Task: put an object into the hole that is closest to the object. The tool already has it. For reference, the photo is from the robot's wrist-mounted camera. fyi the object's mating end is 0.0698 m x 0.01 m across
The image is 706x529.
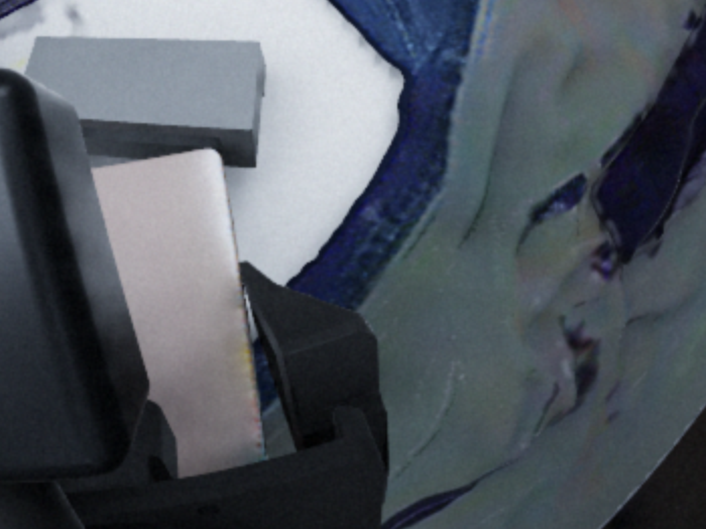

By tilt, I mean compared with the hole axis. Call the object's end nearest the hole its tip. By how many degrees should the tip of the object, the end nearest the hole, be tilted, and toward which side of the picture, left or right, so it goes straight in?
15° to the right

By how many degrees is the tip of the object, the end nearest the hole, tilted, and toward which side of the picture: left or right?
15° to the left

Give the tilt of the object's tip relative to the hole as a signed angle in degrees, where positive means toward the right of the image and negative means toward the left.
-15°

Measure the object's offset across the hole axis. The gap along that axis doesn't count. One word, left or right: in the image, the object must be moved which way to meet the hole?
left

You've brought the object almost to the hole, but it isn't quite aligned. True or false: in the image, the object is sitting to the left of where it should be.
False

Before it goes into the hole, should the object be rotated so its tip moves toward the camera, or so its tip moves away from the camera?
It should be rotated so its tip moves toward the camera.

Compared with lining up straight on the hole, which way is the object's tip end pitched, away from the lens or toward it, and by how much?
Away from the lens, 6°

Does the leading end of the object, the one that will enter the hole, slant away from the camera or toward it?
away
